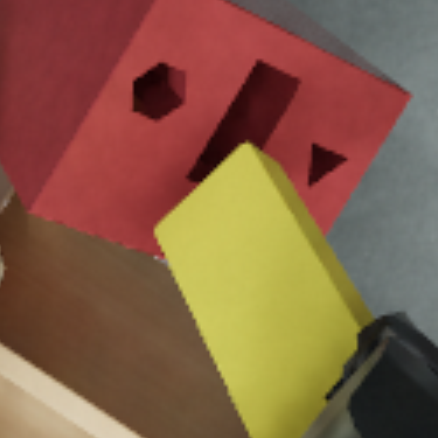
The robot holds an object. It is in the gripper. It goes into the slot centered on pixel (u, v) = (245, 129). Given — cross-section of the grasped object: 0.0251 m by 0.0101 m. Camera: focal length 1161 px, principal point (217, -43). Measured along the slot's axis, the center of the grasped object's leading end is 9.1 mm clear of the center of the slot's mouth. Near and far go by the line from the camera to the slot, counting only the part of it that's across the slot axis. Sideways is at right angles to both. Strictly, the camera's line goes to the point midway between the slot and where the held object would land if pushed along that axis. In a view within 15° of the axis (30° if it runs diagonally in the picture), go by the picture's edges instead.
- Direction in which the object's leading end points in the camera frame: [-0.38, -0.53, 0.76]
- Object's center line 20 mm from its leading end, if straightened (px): (262, 250)
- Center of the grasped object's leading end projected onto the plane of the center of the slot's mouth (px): (194, 169)

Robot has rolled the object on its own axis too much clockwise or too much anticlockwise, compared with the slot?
clockwise

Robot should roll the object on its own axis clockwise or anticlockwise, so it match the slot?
anticlockwise

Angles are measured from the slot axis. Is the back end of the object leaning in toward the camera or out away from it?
away

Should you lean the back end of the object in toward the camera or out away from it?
toward

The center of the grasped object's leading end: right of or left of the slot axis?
Left

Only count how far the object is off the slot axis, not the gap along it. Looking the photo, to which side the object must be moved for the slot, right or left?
Right

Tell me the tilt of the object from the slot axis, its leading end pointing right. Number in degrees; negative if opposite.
9

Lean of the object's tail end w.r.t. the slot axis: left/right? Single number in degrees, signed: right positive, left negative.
-9
